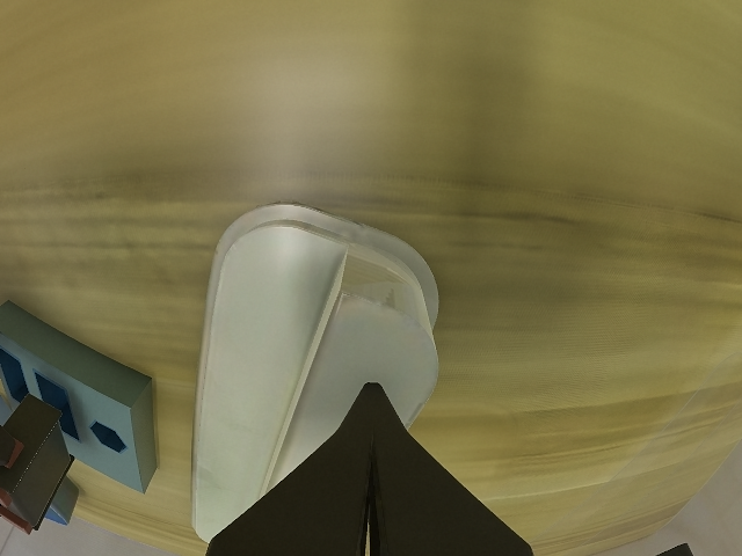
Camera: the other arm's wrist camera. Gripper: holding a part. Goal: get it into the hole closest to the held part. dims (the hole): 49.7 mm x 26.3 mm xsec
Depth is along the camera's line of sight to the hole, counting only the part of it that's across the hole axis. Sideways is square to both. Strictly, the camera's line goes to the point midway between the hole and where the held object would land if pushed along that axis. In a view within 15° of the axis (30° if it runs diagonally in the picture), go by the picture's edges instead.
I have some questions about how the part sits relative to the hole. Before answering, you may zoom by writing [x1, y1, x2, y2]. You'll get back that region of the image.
[0, 340, 200, 540]
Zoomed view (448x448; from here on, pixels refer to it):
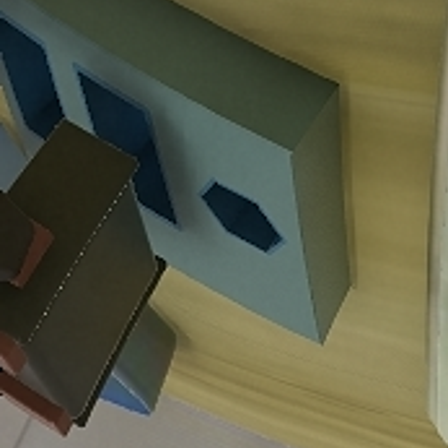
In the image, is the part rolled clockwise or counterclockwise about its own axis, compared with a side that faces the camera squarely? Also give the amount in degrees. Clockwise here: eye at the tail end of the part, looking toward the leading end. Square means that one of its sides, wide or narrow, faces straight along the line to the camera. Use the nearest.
29° counterclockwise
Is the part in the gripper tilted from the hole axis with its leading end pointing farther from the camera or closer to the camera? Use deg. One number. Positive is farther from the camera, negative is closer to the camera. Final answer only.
3
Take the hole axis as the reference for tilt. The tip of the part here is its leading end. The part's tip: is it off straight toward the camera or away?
Away, by 3°.
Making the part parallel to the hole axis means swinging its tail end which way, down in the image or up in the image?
up
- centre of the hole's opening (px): [127, 153]
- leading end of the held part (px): [119, 193]
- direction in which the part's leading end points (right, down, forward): [-0.06, -0.43, 0.90]
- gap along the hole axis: 12.1 mm
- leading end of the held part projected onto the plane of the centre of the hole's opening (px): [142, 163]
